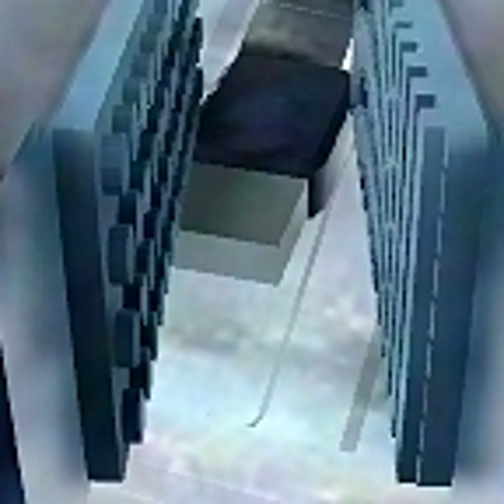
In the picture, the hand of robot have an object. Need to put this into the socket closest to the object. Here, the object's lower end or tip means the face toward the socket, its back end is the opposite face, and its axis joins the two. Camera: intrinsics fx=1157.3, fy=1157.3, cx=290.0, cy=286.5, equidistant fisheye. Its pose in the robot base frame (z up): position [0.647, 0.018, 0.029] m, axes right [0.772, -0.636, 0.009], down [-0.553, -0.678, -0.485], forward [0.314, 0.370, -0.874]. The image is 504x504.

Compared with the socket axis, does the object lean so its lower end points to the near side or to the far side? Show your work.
If it were straight, the object would be seen about 34° from end-on
It's seen about 53° from end-on
Its back end leans 53 - 34 = 19° to the far side, so its lower end points to the near side
So: near side

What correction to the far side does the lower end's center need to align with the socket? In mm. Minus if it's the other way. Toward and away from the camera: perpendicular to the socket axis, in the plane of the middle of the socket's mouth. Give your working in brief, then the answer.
Lower end at (259,192), socket at (217,253)
Gap along the axis ≈ 7.7 mm
Pushed straight in, it lands at (260,233)
Its miss has a component of 17.5 px to the far side
Scale that way ≈ 8.29 px/mm
Offset = 17.5 / 8.29 = 2.1 mm
So: -2.1

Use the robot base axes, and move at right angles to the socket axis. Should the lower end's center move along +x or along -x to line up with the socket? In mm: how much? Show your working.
Move right ≈ -4.5 mm, along [0.82, -0.58, 0.00]
Move to the far side ≈ -2.1 mm, along [0.58, 0.82, 0.00]
x: -4.5 × 0.82 + -2.1 × 0.58 = -4.9 mm
So: 4.9 mm -x

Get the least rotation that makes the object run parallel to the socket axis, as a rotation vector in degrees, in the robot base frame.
[15, -12, 0]

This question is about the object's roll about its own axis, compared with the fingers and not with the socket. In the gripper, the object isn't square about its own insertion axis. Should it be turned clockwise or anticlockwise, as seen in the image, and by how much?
anticlockwise, 15°

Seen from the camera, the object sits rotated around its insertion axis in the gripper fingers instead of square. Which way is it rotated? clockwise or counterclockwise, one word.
clockwise

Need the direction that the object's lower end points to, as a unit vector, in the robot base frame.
[-0.21, -0.26, -0.94]

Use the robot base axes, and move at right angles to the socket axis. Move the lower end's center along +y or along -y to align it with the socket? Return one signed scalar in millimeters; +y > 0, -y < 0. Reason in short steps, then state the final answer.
Move right ≈ -4.5 mm, along [0.82, -0.58, 0.00]
Move to the far side ≈ -2.1 mm, along [0.58, 0.82, 0.00]
y: -4.5 × -0.58 + -2.1 × 0.82 = 0.9 mm
So: 0.9

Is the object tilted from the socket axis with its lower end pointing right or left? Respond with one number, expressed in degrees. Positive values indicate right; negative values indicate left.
-1

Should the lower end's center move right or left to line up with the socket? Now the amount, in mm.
4.5 mm left

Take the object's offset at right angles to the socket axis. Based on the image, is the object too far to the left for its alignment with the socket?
No
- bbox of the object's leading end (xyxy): [156, 109, 356, 297]
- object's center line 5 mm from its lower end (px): (258,149)
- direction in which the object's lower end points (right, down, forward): [0.00, 0.75, 0.66]
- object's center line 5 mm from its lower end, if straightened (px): (258,162)
